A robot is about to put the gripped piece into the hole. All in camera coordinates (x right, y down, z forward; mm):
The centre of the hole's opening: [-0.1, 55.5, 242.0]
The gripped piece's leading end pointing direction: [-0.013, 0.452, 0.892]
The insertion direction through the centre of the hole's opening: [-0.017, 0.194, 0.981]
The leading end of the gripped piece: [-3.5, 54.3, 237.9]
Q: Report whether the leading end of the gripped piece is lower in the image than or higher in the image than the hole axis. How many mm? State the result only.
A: higher, 0.4 mm
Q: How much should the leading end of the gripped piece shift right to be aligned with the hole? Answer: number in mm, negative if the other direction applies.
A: 3.4
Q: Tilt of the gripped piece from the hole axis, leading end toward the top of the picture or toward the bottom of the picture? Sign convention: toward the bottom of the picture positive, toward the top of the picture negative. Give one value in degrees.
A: 15.7
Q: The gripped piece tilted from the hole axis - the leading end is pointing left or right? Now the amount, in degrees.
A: right, 0.2°
